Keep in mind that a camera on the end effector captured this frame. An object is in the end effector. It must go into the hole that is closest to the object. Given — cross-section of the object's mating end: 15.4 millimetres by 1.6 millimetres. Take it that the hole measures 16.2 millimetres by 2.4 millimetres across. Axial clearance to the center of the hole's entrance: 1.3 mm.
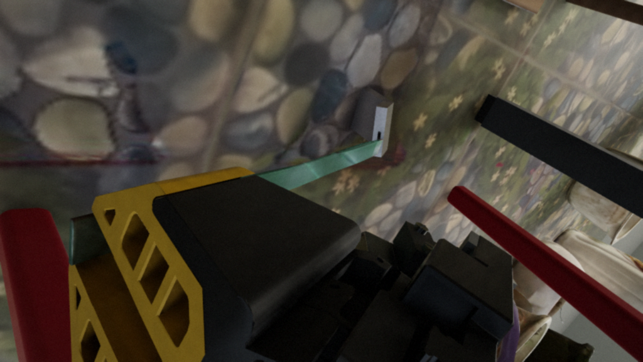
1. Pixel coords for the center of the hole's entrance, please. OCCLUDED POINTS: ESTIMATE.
(378, 141)
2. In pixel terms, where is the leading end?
(379, 146)
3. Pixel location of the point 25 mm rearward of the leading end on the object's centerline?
(371, 149)
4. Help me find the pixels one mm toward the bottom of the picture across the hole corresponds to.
1.1
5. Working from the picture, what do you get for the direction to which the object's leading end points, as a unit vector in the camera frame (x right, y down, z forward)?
[0.40, -0.16, 0.90]
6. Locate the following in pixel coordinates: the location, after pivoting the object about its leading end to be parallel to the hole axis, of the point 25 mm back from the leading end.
(373, 153)
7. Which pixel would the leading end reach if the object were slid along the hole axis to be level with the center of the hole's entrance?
(379, 146)
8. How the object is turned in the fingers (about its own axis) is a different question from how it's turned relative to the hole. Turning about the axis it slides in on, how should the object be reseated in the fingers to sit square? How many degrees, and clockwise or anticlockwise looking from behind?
9.6 degrees clockwise
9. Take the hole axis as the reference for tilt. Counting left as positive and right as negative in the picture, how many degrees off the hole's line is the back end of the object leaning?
4.7°
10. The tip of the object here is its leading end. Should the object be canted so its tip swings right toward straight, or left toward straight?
Left
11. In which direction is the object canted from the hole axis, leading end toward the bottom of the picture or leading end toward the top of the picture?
down
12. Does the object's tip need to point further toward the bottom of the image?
No
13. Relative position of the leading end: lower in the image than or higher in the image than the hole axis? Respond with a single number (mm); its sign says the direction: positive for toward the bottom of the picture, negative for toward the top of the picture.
4
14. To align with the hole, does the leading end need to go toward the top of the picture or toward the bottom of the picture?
up
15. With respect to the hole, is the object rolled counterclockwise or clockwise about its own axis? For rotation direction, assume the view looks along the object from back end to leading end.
clockwise
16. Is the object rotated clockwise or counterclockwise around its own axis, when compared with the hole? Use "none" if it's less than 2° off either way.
clockwise
